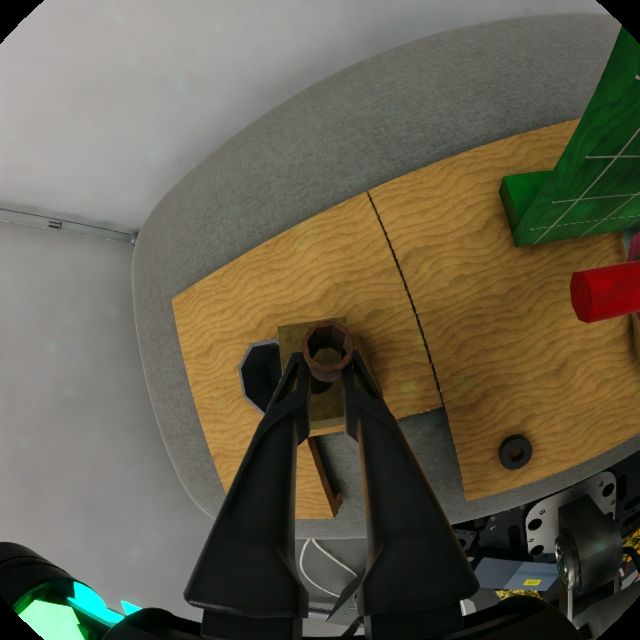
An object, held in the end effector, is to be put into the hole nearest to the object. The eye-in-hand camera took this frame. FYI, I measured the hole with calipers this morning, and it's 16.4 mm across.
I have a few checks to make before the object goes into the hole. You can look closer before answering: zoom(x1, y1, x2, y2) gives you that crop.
zoom(250, 310, 390, 450)
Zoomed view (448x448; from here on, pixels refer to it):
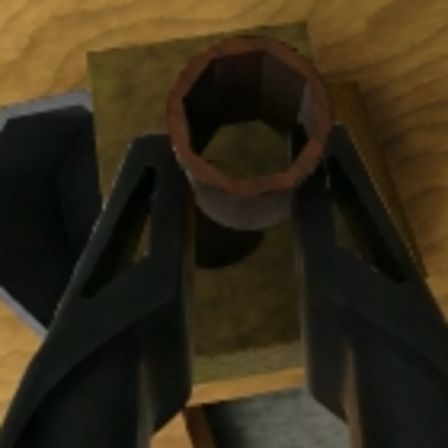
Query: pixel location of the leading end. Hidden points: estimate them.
[248, 169]
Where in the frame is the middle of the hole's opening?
[211, 213]
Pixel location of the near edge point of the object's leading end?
[250, 230]
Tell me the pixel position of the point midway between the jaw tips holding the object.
[251, 136]
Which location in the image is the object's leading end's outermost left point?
[186, 170]
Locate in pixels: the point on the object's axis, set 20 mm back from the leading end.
[249, 136]
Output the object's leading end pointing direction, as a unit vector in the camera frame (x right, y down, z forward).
[0.02, 0.31, 0.95]
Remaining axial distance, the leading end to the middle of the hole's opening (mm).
21.1 mm
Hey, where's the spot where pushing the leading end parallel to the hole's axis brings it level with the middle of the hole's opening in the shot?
[246, 222]
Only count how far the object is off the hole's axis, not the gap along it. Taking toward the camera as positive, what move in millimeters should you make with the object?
-1.6 mm
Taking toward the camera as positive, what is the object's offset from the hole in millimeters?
1.6 mm
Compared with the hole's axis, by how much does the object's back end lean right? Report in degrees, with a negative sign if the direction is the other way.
-1
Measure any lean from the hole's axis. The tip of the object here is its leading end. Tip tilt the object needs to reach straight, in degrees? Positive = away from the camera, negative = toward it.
-12°
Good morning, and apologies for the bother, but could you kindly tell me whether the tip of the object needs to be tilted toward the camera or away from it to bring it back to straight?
Toward
